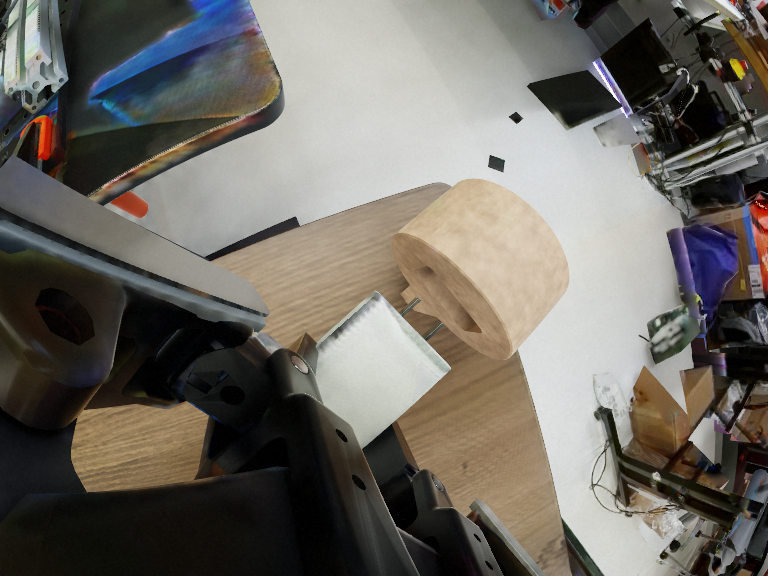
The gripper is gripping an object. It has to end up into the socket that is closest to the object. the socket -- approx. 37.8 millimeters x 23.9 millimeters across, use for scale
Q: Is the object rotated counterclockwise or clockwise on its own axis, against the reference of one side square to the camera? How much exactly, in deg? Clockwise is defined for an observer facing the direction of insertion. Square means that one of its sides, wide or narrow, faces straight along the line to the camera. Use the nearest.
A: clockwise, 12°
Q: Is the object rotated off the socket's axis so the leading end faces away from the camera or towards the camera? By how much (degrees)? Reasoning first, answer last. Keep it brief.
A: Leading end at (430, 310)
50 mm back along its center line: (328, 403)
If it were straight, that would be at (325, 405)
The difference has a component of 2.5 px away from the camera
At about 0.49 px/mm, that's 2.5 / 0.49 = 5.1 mm
Its rear end leans asin(5.1 / 50) = 6° that way, so its leading end points towards the camera
Answer: towards, 6°
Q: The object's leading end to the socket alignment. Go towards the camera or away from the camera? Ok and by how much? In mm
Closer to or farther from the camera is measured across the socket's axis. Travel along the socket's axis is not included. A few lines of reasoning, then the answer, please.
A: Leading end at (430, 310), socket at (447, 300)
Gap along the axis ≈ 14.5 mm
Pushed straight in, it lands at (458, 284)
Its miss has a component of 19.1 px towards the camera
Scale that way ≈ 0.75 px/mm
Offset = 19.1 / 0.75 = 25.5 mm
Answer: away, 25.5 mm
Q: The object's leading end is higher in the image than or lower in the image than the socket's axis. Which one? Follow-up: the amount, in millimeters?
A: higher, 1.8 mm
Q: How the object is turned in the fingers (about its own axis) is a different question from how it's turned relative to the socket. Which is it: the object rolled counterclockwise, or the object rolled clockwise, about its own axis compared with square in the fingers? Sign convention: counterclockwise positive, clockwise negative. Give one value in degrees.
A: 7
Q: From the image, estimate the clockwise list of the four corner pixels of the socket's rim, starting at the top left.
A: (412, 270), (428, 264), (484, 333), (462, 330)
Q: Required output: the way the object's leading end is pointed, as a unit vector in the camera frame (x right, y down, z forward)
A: [0.74, -0.67, 0.07]
